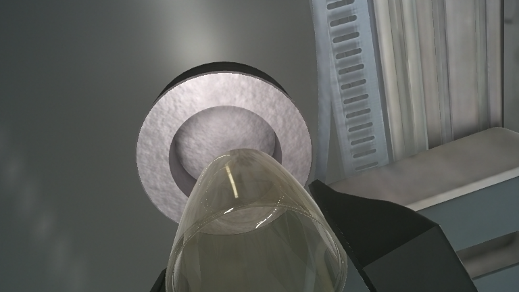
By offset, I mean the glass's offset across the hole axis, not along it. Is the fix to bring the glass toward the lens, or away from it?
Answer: Toward the lens, 14 mm.

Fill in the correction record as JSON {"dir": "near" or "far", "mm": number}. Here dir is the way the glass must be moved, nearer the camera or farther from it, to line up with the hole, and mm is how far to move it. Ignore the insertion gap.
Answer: {"dir": "near", "mm": 14}

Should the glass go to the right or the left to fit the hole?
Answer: It should go to the left.

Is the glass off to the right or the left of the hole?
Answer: It's off to the right.

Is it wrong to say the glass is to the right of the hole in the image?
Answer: No
